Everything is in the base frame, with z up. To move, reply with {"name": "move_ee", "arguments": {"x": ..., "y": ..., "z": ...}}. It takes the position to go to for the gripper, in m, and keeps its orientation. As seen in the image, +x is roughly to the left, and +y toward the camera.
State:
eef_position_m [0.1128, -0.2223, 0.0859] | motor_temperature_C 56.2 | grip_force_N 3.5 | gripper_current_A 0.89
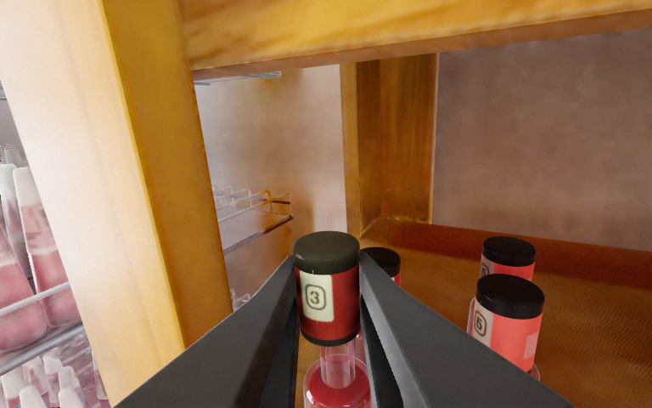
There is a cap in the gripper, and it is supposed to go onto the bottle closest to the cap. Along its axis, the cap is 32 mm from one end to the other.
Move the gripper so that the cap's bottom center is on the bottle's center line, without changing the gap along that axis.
{"name": "move_ee", "arguments": {"x": 0.1108, "y": -0.2247, "z": 0.0859}}

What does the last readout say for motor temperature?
56.2 C
